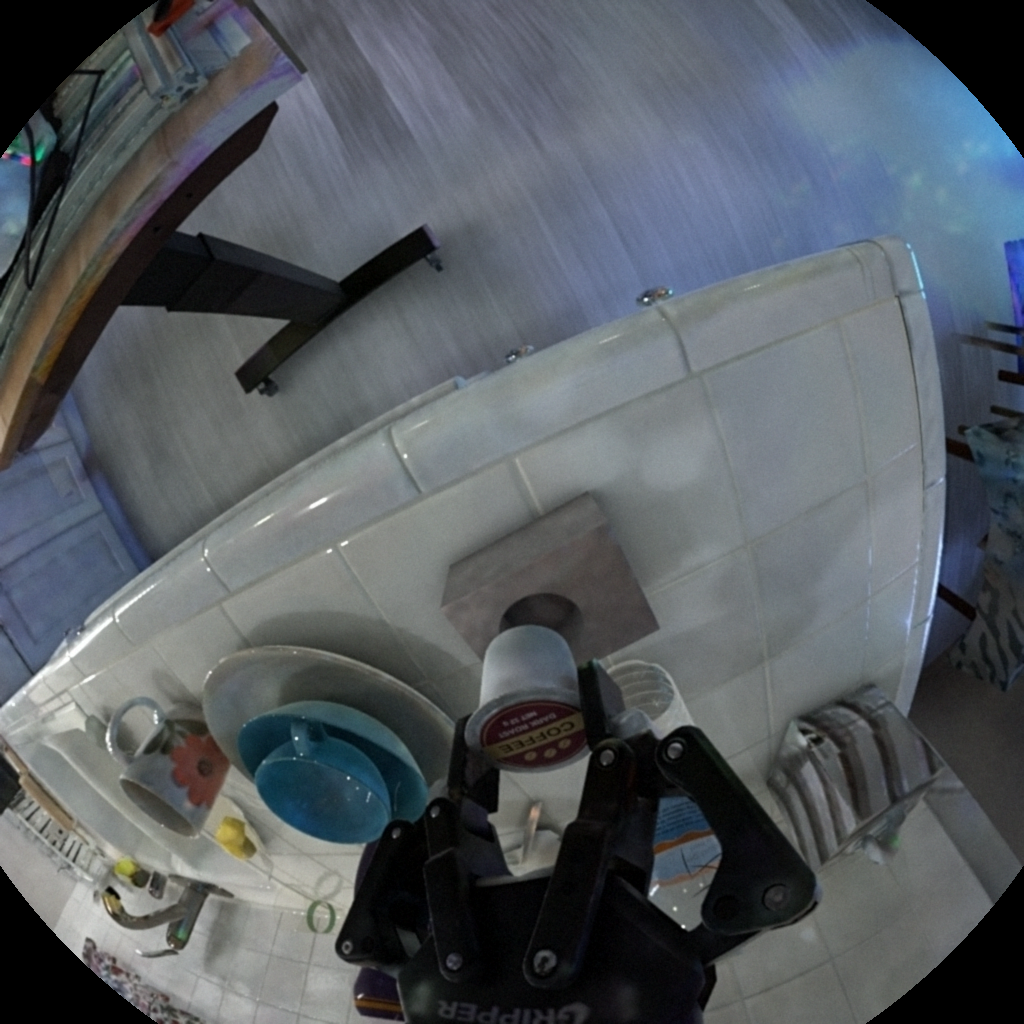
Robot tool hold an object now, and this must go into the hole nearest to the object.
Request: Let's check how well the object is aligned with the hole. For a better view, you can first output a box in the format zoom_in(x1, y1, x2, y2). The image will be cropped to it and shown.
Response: zoom_in(420, 570, 630, 780)
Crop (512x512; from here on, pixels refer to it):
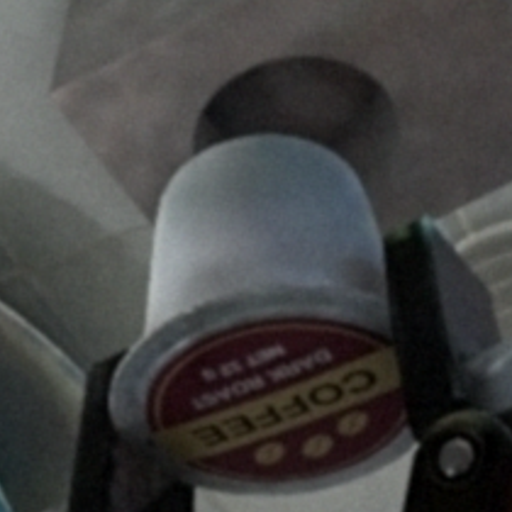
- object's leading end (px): (262, 212)
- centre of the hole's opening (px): (298, 145)
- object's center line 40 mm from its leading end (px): (280, 379)
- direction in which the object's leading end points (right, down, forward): [-0.04, -0.37, 0.93]
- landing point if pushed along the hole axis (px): (256, 147)
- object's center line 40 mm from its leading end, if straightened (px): (277, 374)
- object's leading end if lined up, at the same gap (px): (307, 208)
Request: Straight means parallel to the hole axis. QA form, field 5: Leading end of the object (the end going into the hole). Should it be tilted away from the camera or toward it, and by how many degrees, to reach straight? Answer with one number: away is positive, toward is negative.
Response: 2°
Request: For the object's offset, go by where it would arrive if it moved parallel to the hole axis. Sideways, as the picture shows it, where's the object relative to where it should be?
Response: Too far left
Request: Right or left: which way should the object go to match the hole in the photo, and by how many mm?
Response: Right, 8 mm
